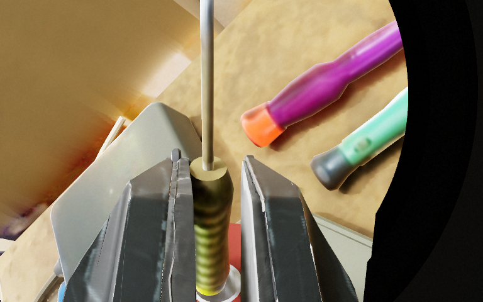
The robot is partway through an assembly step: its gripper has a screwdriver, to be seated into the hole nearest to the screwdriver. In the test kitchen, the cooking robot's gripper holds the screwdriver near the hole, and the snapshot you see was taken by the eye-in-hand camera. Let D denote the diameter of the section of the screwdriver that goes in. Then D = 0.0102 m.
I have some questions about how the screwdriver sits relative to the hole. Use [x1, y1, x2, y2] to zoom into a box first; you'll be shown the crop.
[140, 142, 300, 302]
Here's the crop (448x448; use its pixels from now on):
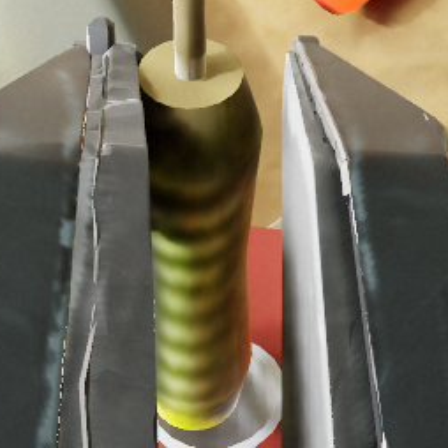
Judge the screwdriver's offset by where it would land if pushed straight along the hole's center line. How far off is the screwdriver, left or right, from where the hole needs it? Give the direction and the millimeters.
1.7 mm left
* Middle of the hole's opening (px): (213, 394)
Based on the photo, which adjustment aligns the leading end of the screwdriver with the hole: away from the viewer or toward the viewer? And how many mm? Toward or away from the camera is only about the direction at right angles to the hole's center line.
Away, 0.1 mm
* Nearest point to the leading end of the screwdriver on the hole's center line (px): (213, 391)
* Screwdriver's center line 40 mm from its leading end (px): (190, 75)
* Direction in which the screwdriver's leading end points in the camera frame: [-0.03, 0.76, 0.65]
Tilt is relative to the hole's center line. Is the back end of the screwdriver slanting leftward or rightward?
It slants rightward.
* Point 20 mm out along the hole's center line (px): (205, 252)
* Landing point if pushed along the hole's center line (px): (195, 396)
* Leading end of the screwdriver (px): (195, 393)
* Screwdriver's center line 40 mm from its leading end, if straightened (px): (174, 75)
